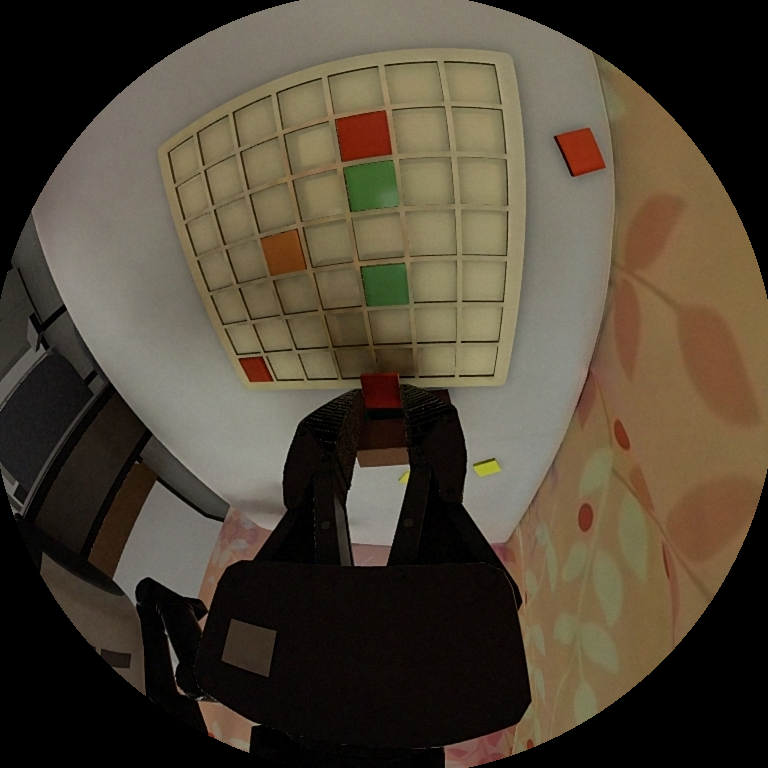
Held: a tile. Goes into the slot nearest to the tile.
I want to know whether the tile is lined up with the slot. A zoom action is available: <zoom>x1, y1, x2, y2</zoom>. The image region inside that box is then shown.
<zoom>320, 350, 430, 460</zoom>
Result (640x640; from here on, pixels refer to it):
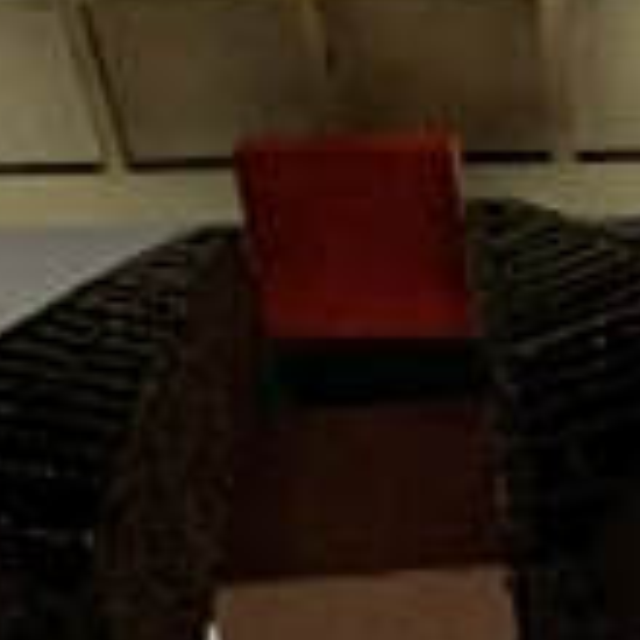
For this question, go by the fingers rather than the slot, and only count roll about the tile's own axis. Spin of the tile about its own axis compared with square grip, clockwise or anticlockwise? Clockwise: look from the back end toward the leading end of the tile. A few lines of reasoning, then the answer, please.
Across its leading end, its midline runs from [271, 326] to [477, 327]
Square in the fingers, that would run from [269, 336] to [478, 316]
So it's rolled about 10° clockwise
So: Clockwise
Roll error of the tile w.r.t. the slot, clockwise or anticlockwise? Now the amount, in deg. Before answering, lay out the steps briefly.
Across its leading end, its midline runs from [271, 326] to [477, 327]
Matched to the slot, that would run from [268, 337] to [478, 315]
So it's rolled about 10° clockwise
So: Clockwise, 10 degrees
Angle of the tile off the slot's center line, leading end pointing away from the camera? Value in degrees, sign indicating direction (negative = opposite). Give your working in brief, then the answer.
If it were straight, the tile would be seen about 45° from end-on
It's seen about 55° from end-on
Its back end leans 55 - 45 = 10° further from the camera, so its leading end points nearer to the camera
So: -10
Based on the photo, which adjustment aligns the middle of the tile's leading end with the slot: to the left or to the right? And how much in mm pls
Right, 2.5 mm
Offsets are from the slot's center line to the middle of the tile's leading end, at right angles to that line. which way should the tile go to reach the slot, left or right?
right
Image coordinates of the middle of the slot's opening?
[401, 372]
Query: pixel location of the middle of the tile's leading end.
[373, 326]
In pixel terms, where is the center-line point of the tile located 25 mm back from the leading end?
[342, 144]
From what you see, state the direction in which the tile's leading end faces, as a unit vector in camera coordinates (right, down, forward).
[0.14, 0.85, 0.51]
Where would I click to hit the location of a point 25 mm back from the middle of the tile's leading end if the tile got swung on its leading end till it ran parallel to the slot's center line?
[346, 166]
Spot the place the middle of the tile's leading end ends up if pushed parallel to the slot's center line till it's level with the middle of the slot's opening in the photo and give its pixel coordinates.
[380, 370]
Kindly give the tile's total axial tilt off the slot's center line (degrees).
10 degrees
